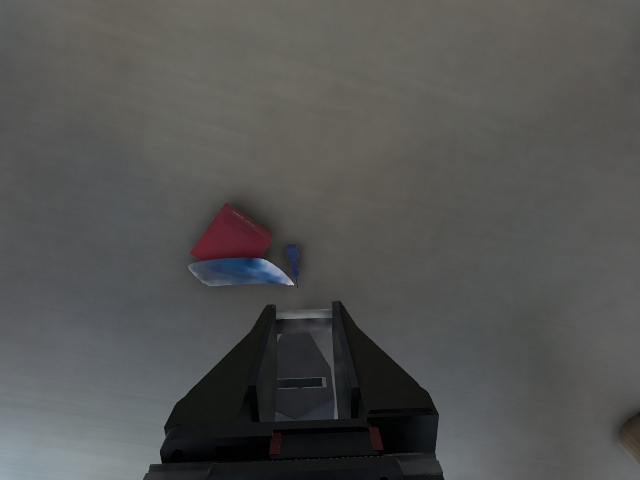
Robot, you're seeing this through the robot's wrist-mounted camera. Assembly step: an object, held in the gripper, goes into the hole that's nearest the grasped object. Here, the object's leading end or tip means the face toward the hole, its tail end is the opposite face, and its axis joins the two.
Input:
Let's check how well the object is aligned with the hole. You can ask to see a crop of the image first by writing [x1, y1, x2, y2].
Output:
[220, 270, 380, 430]
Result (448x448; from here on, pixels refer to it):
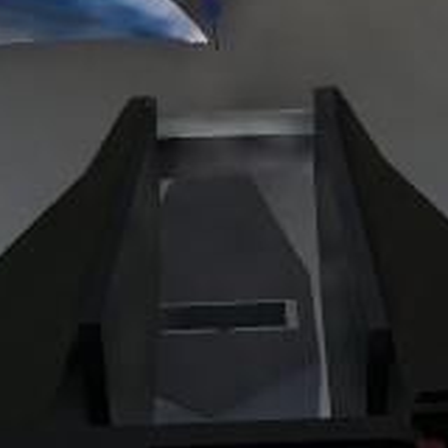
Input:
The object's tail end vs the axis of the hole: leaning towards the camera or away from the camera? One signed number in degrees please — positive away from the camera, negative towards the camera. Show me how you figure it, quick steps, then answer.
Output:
If it were straight, the object would be seen about 55° from end-on
It's seen about 41° from end-on
Its tail end leans 55 - 41 = 14° towards the camera, so its leading end points away from the camera
So: -14
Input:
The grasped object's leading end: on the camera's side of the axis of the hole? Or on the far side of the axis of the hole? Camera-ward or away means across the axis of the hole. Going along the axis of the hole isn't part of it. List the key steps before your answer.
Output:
Leading end at [240, 164], hole at [212, 316]
Gap along the axis ≈ 41.0 mm
Pushed straight in, it lands at [241, 333]
Its miss has a component of 17.4 px towards the camera
Scale that way ≈ 3.64 px/mm
Offset = 17.4 / 3.64 = 4.8 mm
So: Camera's side
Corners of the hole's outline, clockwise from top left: [138, 307], [285, 301], [287, 326], [135, 332]
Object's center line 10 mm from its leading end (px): [239, 127]
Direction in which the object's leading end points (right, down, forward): [-0.01, 0.82, 0.57]
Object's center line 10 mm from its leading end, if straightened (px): [240, 119]
